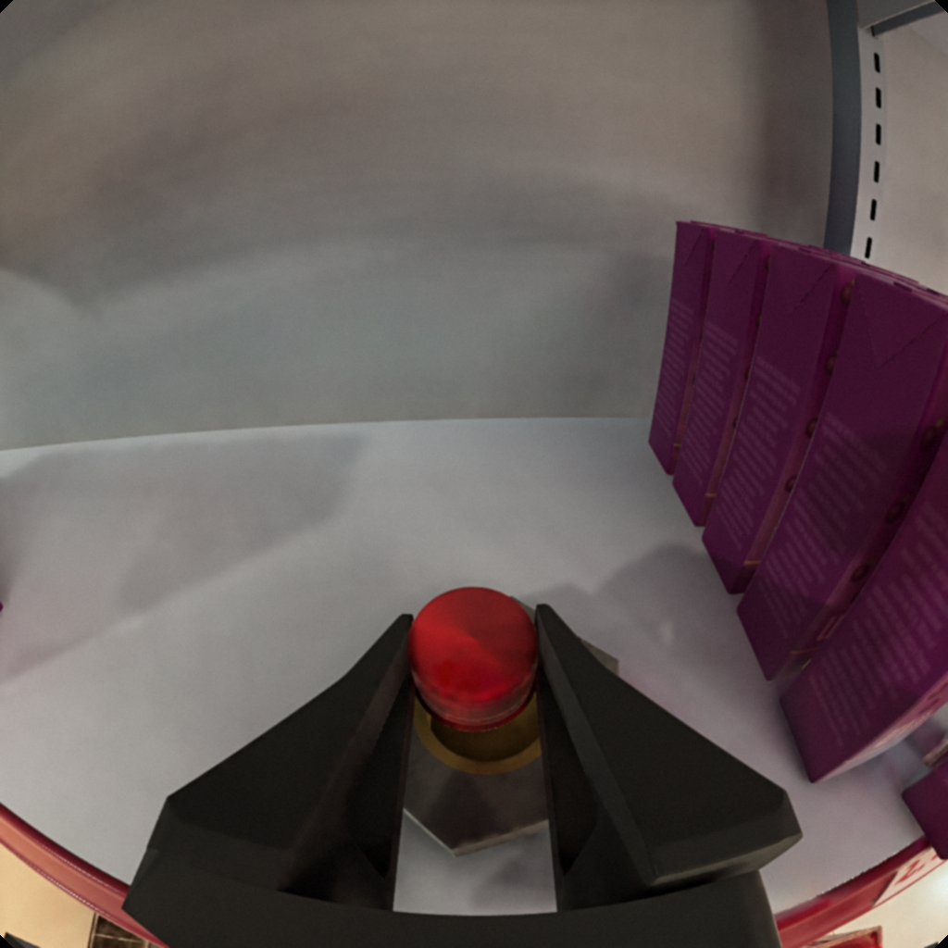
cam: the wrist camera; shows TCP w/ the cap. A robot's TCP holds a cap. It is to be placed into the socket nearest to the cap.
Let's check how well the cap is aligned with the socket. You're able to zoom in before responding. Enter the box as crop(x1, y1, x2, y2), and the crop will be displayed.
crop(400, 570, 660, 830)
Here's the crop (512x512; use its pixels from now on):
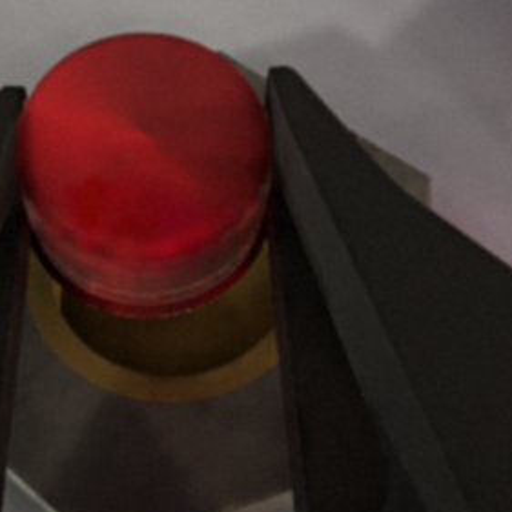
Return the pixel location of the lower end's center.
(147, 202)
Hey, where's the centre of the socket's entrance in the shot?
(171, 266)
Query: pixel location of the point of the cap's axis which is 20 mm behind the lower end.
(144, 139)
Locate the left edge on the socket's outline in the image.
(51, 269)
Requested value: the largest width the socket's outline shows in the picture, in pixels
240 px
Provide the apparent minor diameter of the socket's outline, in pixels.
206 px
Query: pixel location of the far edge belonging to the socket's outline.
(167, 169)
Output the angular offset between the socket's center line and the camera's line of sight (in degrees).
26°
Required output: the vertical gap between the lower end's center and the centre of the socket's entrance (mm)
20.0 mm
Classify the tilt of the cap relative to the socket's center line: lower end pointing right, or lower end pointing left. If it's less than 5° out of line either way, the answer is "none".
none
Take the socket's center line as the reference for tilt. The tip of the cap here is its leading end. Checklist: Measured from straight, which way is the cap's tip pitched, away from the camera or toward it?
The tip is pitched 9° away from the camera.
